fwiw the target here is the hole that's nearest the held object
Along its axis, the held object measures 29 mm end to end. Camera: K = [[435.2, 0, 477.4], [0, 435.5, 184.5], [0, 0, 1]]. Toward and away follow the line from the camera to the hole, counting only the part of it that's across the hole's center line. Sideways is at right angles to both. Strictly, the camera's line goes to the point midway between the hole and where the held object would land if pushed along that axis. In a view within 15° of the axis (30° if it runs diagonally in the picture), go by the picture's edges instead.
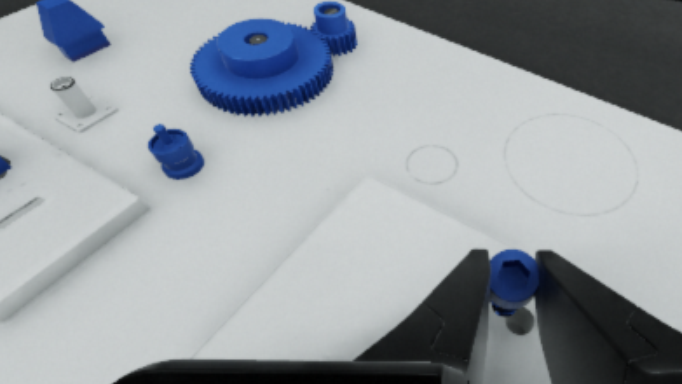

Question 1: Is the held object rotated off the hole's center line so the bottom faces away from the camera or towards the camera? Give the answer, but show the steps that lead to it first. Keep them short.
If it were straight, the held object would be seen about 25° from end-on
It's seen about 14° from end-on
Its rear end leans 25 - 14 = 11° towards the camera, so its bottom points away from the camera
So: away
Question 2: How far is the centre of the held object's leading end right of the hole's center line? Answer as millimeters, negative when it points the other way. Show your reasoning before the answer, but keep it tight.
Bottom at [504, 302], hole at [519, 320]
Gap along the axis ≈ 9.1 mm
Pushed straight in, it lands at [500, 314]
Its miss has a component of 19.7 px left
Scale that way ≈ 3.27 px/mm
Offset = 19.7 / 3.27 = 6.0 mm
So: -6.0
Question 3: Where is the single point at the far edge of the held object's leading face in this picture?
[509, 289]
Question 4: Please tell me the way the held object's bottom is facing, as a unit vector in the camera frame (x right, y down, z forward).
[-0.02, 0.47, 0.88]
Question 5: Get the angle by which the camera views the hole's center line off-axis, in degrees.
24
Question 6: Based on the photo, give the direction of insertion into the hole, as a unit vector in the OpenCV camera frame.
[-0.08, 0.63, 0.78]
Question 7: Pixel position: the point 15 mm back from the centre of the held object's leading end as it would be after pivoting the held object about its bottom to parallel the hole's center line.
[511, 279]
